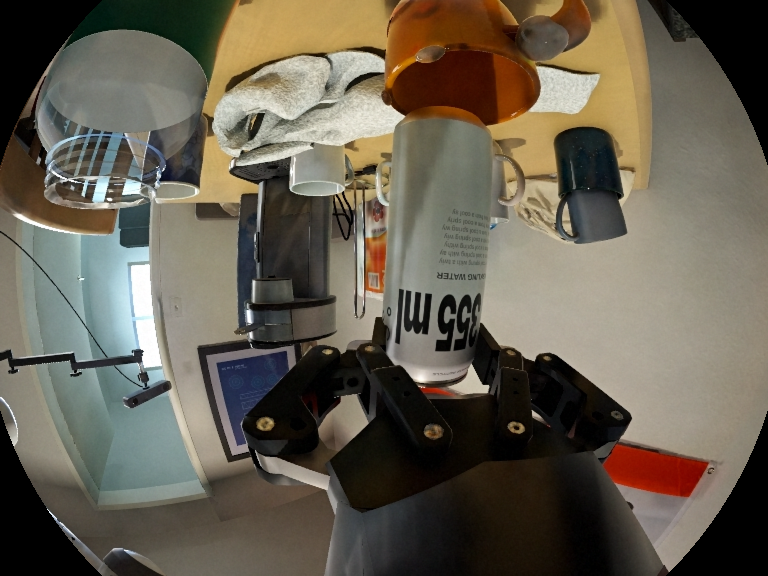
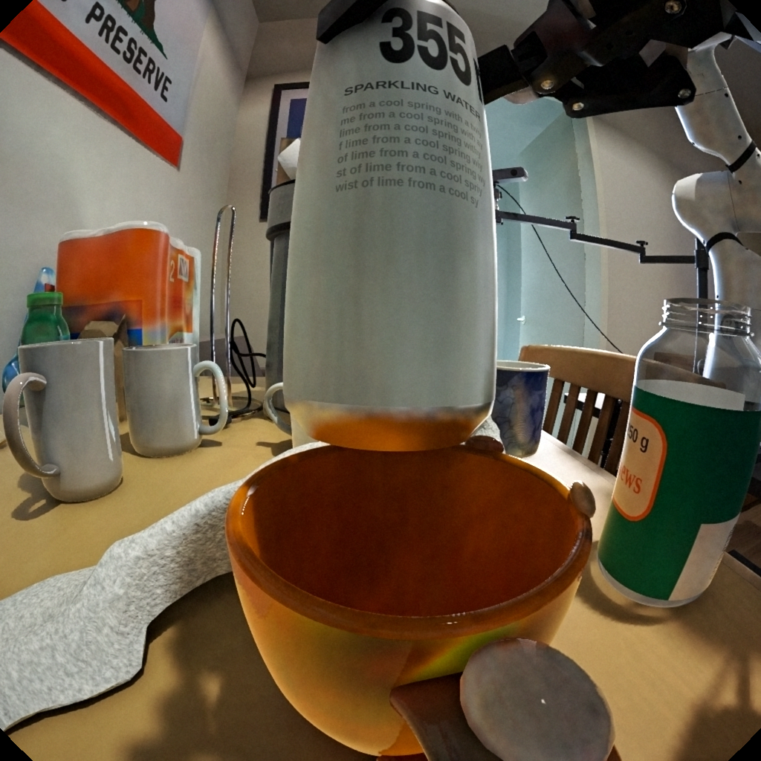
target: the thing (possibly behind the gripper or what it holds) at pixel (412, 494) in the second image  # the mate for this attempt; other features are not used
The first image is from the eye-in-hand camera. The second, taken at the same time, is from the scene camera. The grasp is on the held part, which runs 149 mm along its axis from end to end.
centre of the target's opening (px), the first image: (463, 95)
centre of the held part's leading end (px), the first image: (443, 122)
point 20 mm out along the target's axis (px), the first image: (467, 125)
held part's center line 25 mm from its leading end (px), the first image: (442, 160)
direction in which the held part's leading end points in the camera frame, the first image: [0.06, -0.98, -0.17]
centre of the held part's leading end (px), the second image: (387, 432)
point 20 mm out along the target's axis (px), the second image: (416, 413)
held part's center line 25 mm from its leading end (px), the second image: (390, 343)
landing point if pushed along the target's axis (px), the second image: (386, 462)
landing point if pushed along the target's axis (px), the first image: (441, 109)
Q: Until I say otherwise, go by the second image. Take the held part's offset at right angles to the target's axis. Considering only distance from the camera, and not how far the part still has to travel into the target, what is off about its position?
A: It is too far from the camera
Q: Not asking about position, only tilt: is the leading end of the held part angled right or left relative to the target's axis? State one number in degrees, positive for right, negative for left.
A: 0
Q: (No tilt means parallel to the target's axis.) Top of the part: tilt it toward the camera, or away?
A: Toward
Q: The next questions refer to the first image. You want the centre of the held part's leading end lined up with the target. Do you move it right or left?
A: right
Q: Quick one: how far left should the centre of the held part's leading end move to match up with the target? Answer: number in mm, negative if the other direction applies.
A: -14
